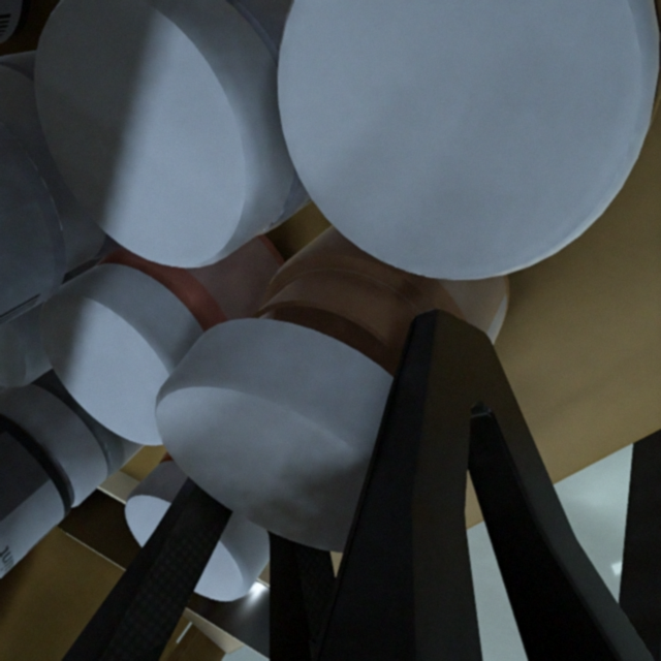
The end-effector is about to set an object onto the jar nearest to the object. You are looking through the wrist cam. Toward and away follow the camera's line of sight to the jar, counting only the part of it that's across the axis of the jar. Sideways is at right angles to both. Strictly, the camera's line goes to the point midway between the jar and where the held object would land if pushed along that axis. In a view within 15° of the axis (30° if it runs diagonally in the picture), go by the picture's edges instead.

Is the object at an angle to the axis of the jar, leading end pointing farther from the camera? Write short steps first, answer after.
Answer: Leading end at (308, 413)
10 mm back along its center line: (284, 459)
If it were straight, that would be at (279, 451)
The difference has a component of 4.4 px farther from the camera
At about 3.46 px/mm, that's 4.4 / 3.46 = 1.3 mm
Its back end leans asin(1.3 / 10) = 7° that way, so its leading end points closer to the camera
So: No

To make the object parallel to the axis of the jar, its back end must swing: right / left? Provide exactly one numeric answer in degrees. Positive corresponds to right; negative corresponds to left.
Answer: -9

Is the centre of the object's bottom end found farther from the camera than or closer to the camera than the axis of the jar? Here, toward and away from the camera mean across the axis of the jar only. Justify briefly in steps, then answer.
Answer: Leading end at (308, 413), jar at (325, 395)
Gap along the axis ≈ 7.7 mm
Pushed straight on, it lands at (328, 388)
Its miss has a component of 7.4 px closer to the camera
Scale that way ≈ 3.53 px/mm
Offset = 7.4 / 3.53 = 2.1 mm
So: Closer

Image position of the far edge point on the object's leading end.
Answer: (270, 458)

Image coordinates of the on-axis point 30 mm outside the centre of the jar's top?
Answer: (234, 513)

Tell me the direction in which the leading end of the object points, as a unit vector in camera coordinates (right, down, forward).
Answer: [0.38, -0.67, 0.64]
